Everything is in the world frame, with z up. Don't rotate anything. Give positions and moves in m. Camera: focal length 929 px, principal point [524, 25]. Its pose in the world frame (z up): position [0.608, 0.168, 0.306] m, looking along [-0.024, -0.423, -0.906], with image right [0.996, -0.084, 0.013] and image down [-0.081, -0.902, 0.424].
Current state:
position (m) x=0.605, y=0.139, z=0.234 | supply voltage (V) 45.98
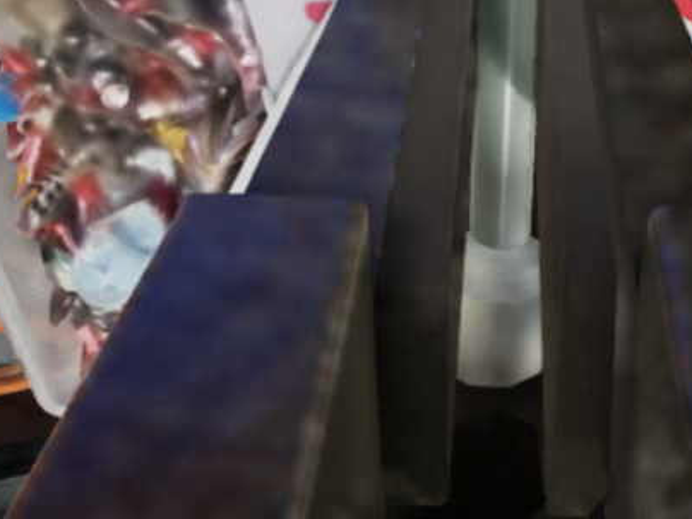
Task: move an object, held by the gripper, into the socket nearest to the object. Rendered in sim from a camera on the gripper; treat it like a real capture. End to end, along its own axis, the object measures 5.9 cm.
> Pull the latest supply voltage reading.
45.98 V
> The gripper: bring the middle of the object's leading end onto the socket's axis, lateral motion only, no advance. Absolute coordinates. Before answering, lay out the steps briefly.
Now at x=0.605, y=0.139, z=0.234
Move by x=-0.002, y=0.000, z=0.007
x: 0.605 - 0.002 = 0.603
y: 0.139 + 0.000 = 0.139
z: 0.234 + 0.007 = 0.241
Final answer: x=0.603, y=0.139, z=0.241
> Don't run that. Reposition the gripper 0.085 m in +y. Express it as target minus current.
x=0.000, y=0.085, z=0.000
